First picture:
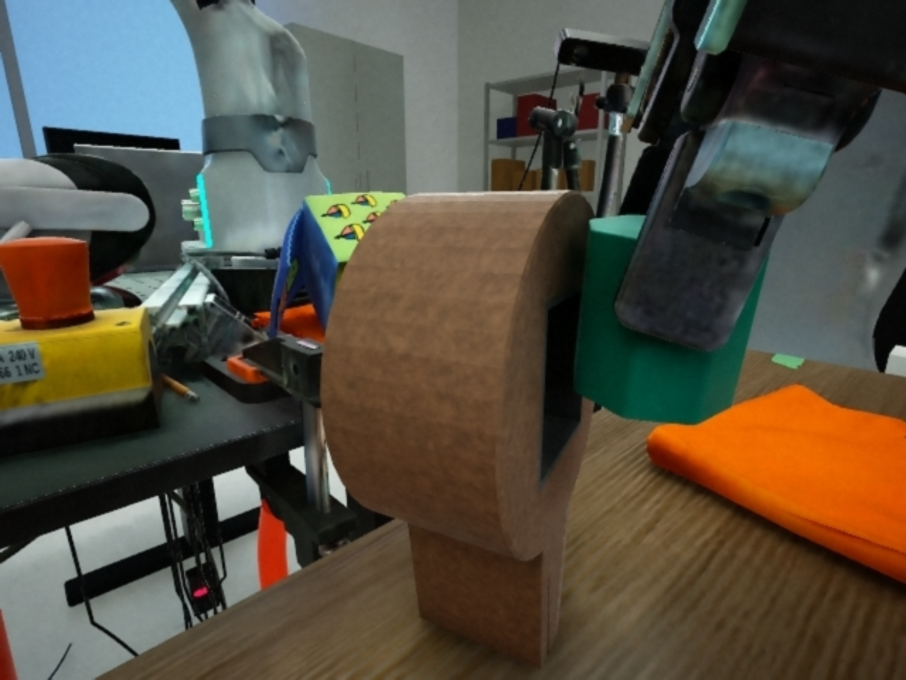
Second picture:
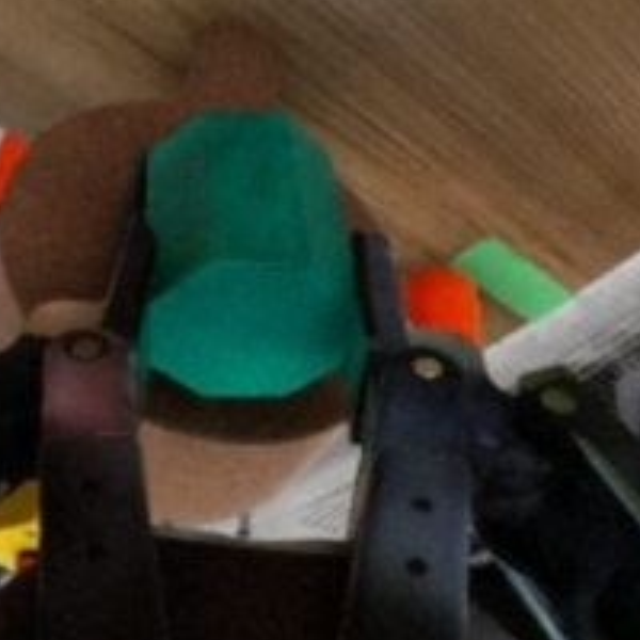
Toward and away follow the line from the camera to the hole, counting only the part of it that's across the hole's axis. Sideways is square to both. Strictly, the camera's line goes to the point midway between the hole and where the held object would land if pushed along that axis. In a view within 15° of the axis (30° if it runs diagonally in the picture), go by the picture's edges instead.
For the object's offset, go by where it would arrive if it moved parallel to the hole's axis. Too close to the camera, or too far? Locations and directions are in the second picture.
Too close.
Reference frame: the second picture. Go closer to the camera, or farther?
Farther.
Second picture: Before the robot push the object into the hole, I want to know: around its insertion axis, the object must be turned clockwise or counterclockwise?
Clockwise
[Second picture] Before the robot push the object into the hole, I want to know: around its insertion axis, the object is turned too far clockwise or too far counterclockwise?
Too far counterclockwise
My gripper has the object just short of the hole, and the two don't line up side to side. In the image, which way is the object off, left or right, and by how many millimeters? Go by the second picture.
Right, 11 mm
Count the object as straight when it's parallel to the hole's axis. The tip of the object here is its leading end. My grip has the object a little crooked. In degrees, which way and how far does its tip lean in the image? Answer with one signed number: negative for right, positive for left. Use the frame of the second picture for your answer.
-15°
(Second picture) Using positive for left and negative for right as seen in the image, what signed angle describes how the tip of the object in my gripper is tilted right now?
-15°
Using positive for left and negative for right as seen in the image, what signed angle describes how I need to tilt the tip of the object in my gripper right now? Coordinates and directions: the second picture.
15°
